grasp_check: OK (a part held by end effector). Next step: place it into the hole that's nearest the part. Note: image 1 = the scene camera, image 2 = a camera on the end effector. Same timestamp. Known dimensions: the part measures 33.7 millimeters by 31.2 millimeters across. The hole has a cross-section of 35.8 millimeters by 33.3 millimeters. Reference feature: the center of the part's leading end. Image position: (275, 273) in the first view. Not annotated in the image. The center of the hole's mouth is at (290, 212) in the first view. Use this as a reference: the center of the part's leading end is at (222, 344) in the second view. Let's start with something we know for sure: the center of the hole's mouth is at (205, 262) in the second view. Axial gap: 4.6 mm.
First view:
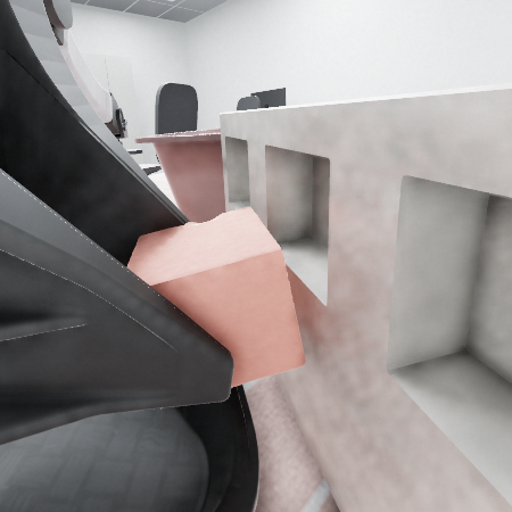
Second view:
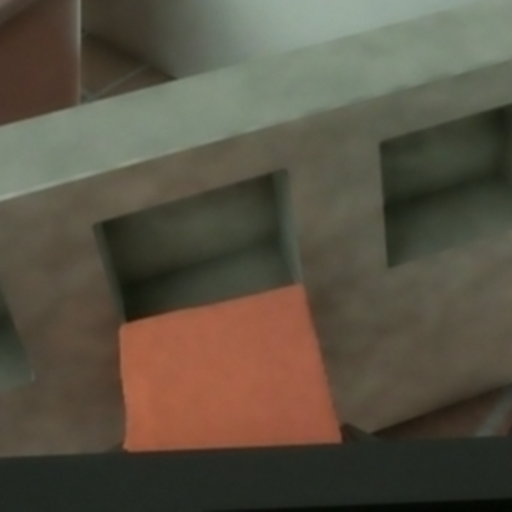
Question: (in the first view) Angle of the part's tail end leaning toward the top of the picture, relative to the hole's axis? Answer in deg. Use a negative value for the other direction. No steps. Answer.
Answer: -6.1
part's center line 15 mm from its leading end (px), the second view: (235, 427)
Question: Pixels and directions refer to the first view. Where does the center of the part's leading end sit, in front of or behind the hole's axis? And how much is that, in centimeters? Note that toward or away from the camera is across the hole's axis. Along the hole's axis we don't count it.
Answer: behind, 0.8 cm
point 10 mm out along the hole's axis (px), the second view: (217, 304)
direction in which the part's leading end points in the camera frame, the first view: [0.97, -0.26, 0.05]
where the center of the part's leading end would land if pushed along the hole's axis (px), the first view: (290, 270)
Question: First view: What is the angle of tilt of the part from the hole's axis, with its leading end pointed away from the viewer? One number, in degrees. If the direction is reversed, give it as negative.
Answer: -9.8
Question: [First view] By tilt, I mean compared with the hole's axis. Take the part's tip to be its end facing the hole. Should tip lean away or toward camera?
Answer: away
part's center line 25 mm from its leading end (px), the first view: (187, 298)
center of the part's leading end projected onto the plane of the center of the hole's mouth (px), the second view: (217, 324)
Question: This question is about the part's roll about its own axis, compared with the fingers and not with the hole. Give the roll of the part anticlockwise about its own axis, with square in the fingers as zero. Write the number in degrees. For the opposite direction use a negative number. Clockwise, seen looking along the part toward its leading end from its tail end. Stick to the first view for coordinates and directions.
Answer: 5.1
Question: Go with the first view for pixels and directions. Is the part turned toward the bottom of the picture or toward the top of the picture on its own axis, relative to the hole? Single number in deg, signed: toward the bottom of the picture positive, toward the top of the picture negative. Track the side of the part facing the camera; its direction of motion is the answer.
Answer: -1.1
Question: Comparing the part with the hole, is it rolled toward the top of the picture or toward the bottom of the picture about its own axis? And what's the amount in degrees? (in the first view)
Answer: up, 1.1 degrees
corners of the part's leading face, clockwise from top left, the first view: (251, 204), (284, 248), (308, 366), (270, 289)
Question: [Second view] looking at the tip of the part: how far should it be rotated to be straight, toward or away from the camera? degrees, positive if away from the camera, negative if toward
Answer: +9.7°
